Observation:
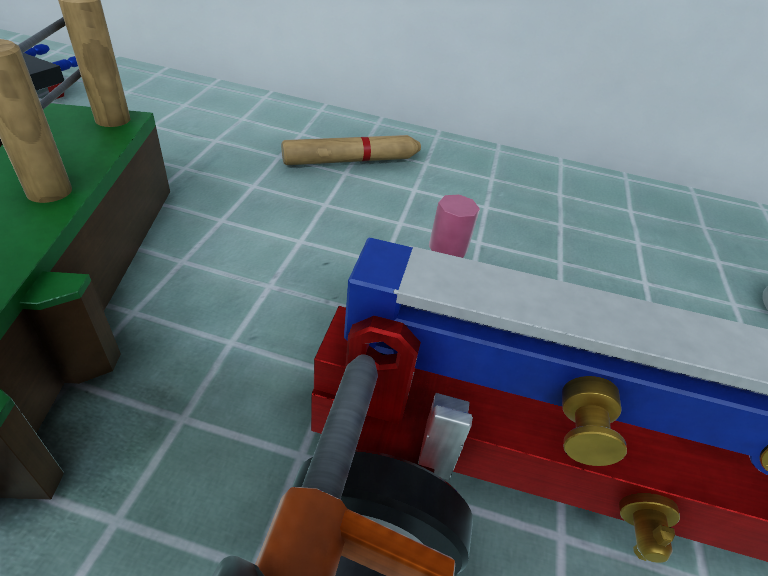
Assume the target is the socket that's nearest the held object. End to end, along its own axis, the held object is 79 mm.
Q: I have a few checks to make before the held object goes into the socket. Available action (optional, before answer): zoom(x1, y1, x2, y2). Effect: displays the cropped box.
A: zoom(290, 310, 500, 520)
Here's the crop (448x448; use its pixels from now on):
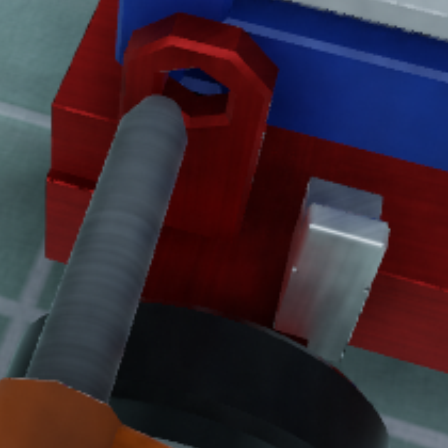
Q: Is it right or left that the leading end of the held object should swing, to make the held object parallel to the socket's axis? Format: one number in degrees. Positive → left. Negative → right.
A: -1
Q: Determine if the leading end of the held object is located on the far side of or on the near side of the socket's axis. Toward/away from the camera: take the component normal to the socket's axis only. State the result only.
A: Near side
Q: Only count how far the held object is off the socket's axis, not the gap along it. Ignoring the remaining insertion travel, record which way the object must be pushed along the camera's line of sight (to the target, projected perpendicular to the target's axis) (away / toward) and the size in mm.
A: Away, 5.8 mm
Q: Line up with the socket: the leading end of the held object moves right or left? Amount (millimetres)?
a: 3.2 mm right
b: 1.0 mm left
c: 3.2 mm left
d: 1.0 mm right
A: a
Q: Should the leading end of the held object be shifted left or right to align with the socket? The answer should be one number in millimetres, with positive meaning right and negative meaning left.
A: 3.2
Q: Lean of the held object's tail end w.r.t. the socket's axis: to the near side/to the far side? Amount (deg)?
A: 1° to the near side
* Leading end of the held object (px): [162, 106]
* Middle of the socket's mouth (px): [192, 98]
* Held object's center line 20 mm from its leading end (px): [112, 252]
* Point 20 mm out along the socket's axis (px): [148, 232]
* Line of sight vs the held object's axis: 51°
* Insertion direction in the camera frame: [0.24, -0.64, 0.73]
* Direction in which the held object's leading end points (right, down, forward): [0.23, -0.64, 0.74]
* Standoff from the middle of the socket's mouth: 7.3 mm
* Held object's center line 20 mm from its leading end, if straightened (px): [110, 253]
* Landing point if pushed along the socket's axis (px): [178, 61]
